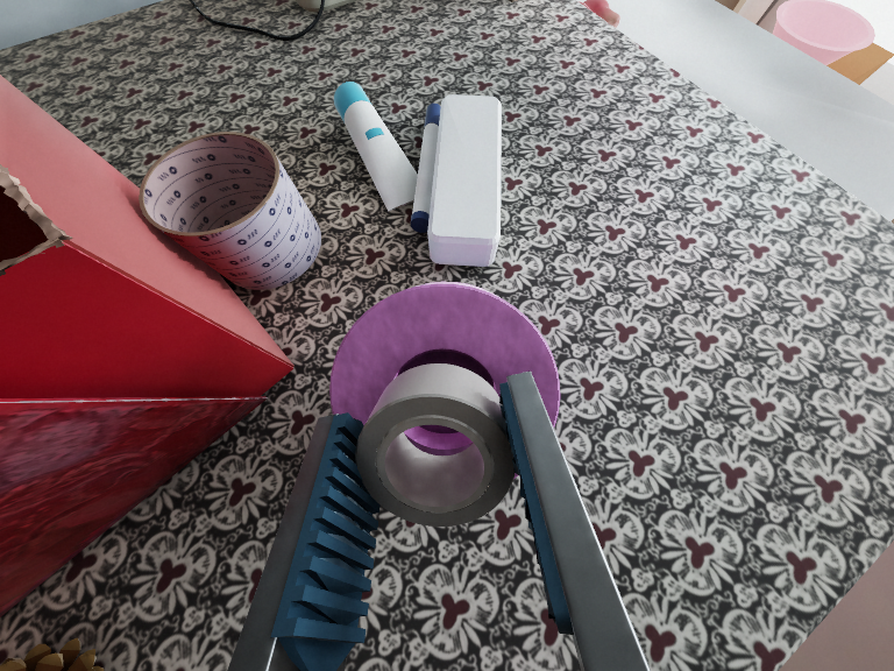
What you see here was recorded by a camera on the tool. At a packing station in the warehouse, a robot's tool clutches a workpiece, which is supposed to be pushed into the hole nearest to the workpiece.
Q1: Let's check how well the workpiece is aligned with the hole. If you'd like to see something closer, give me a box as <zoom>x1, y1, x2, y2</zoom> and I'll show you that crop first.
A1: <zoom>320, 280, 560, 520</zoom>
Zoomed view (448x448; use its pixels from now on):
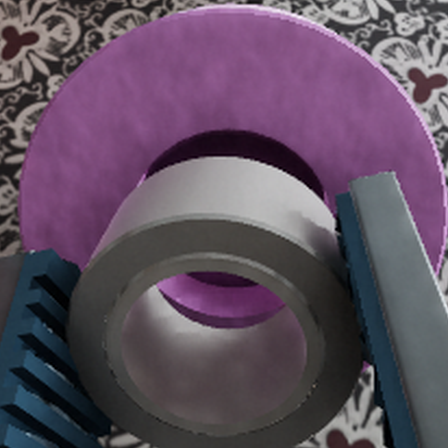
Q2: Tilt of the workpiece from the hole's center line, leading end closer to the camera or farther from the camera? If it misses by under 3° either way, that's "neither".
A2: Closer
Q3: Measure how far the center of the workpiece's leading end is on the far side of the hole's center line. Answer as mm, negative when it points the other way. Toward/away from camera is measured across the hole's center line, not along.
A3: -2
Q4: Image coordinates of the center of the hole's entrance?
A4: (230, 226)
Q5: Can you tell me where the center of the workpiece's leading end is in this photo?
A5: (224, 267)
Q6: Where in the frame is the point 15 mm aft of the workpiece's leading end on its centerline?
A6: (215, 331)
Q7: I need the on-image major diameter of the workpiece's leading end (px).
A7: 242 px
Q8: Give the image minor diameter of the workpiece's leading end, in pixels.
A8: 208 px
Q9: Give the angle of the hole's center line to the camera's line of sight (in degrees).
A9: 25°
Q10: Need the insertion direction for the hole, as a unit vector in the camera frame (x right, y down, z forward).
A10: [0.04, -0.21, 0.98]
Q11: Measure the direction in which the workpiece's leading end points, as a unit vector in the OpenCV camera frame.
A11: [0.06, -0.30, 0.95]
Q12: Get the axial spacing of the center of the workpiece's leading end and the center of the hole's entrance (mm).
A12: 19 mm
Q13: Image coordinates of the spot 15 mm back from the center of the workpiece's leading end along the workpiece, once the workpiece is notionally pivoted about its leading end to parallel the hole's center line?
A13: (218, 322)
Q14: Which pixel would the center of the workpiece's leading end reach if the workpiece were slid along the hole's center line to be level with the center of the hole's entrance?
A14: (230, 218)
